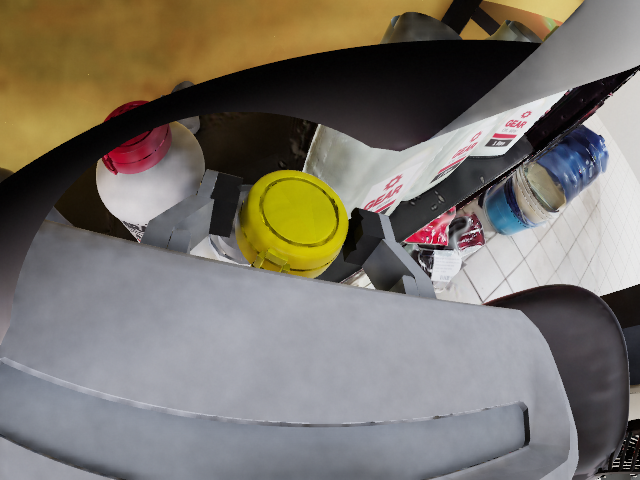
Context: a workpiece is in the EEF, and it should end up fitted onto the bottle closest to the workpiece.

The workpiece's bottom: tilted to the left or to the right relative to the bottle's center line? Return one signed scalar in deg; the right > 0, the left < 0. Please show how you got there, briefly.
Bottom at (286, 235)
10 mm back along its center line: (293, 223)
If it were straight, that would be at (289, 226)
The difference has a component of 3.6 px to the right
At about 2.57 px/mm, that's 3.6 / 2.57 = 1.4 mm
Its tail end leans asin(1.4 / 10) = 8° that way, so its bottom points to the left
Final answer: -8
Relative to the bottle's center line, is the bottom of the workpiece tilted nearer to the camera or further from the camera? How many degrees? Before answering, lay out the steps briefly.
Bottom at (286, 235)
10 mm back along its center line: (293, 223)
If it were straight, that would be at (289, 226)
The difference has a component of 4.3 px further from the camera
At about 2.37 px/mm, that's 4.3 / 2.37 = 1.8 mm
Its tail end leans asin(1.8 / 10) = 10° that way, so its bottom points nearer to the camera
Final answer: 10° nearer
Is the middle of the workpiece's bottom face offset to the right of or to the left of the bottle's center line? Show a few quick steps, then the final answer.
Bottom at (286, 235), bottle at (248, 220)
Gap along the axis ≈ 14.3 mm
Pushed straight on, it lands at (282, 246)
Its miss has a component of 37.7 px to the right
Scale that way ≈ 2.16 px/mm
Offset = 37.7 / 2.16 = 17.5 mm
Final answer: Right
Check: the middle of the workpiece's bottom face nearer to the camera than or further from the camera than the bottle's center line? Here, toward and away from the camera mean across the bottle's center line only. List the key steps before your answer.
Bottom at (286, 235), bottle at (248, 220)
Gap along the axis ≈ 14.3 mm
Pushed straight on, it lands at (282, 246)
Its miss has a component of 21.1 px nearer to the camera
Scale that way ≈ 2.02 px/mm
Offset = 21.1 / 2.02 = 10.4 mm
Final answer: Nearer
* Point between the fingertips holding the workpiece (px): (296, 201)
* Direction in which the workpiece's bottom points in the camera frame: [-0.36, 0.48, 0.80]
